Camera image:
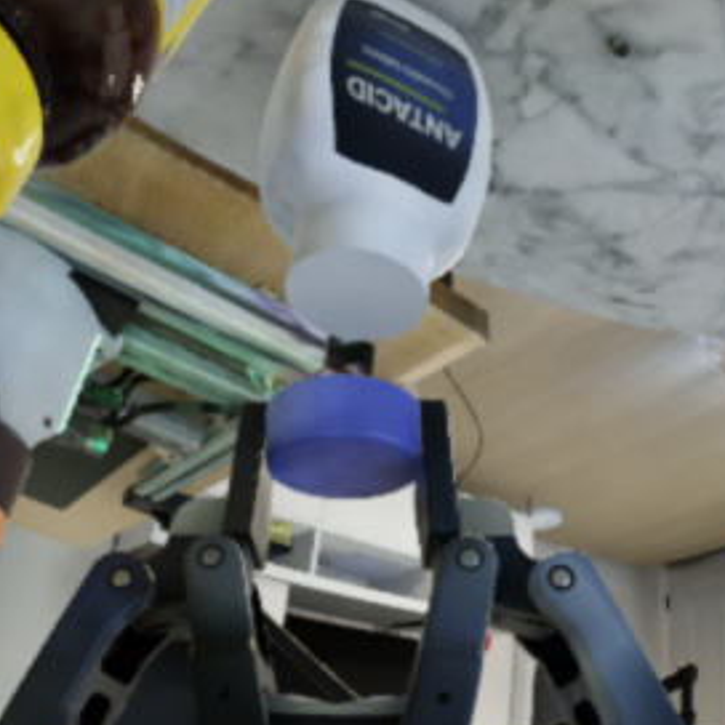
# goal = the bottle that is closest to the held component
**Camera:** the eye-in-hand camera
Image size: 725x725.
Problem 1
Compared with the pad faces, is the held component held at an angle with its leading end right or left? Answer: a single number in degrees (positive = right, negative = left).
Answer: 0
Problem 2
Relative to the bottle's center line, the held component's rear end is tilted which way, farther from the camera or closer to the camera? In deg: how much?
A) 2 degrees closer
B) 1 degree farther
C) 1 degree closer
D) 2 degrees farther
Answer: A
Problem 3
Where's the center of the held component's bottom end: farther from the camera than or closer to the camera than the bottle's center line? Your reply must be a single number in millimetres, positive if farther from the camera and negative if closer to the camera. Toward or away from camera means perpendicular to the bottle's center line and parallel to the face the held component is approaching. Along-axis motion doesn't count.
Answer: 19.5
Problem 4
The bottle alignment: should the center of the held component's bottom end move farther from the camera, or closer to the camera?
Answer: Closer
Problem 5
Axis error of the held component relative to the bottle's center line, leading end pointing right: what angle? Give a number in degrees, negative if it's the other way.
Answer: -6
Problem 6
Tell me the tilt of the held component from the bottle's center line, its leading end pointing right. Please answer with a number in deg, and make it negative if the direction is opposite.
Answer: -6
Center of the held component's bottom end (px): (344, 416)
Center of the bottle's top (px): (355, 299)
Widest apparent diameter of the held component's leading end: 157 px
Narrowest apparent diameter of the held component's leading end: 77 px
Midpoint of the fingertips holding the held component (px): (345, 419)
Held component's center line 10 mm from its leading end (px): (344, 452)
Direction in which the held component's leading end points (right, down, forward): [0.02, -0.82, 0.57]
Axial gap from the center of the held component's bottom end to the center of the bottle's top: 21.9 mm
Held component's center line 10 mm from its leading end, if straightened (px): (339, 452)
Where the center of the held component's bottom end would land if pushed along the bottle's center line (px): (354, 344)
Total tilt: 6 degrees
